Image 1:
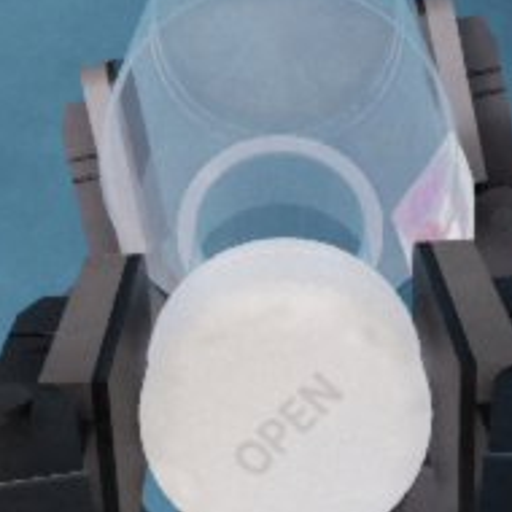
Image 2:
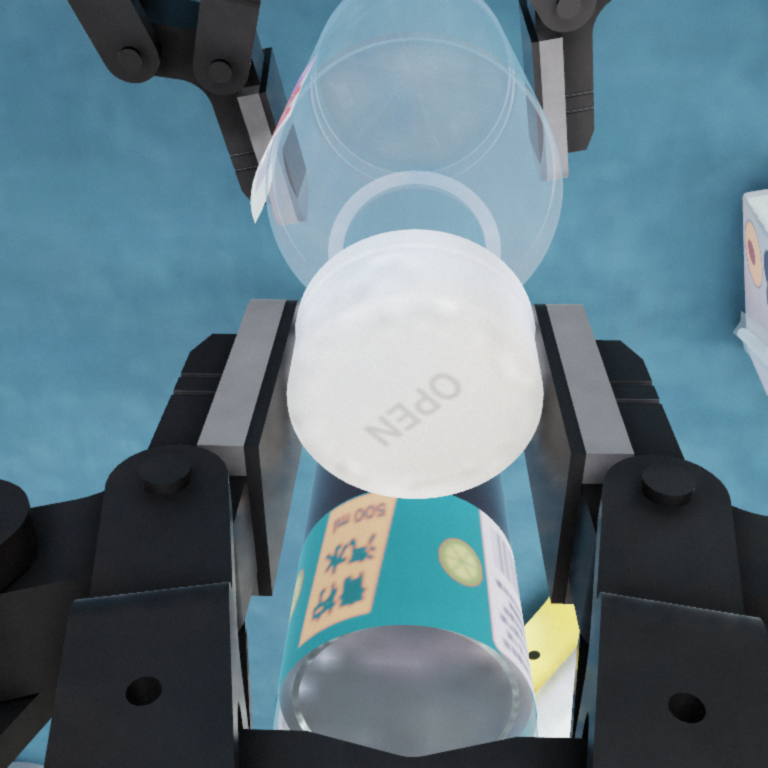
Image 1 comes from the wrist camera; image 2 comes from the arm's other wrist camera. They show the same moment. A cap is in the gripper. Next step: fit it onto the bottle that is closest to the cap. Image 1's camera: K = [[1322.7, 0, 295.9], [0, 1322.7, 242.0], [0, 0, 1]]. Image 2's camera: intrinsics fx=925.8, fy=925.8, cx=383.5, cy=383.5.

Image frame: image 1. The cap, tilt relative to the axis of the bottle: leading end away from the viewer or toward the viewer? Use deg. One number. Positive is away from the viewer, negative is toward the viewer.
7

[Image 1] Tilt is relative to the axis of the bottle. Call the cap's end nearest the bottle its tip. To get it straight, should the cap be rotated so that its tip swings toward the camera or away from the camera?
Toward the camera

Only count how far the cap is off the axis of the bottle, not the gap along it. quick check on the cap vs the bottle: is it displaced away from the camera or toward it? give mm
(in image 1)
away from the camera, 2.8 mm

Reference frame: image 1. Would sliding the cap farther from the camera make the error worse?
Yes

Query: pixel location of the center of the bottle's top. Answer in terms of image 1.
(281, 237)

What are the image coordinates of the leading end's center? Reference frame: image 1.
(284, 368)

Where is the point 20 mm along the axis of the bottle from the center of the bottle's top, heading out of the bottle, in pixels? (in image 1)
(282, 295)

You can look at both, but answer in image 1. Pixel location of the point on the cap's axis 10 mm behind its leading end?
(285, 400)

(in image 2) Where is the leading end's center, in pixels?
(414, 335)

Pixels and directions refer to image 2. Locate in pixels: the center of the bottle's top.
(413, 257)

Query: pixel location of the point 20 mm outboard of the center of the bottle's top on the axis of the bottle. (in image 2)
(413, 307)

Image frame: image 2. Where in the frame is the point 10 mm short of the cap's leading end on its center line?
(414, 377)

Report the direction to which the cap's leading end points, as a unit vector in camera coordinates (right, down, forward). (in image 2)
[0.03, -0.60, 0.80]

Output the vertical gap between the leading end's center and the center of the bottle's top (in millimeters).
35.0

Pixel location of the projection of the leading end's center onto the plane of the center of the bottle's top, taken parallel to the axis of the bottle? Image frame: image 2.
(414, 242)

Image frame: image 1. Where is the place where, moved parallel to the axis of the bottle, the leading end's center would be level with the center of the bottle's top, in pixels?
(281, 255)
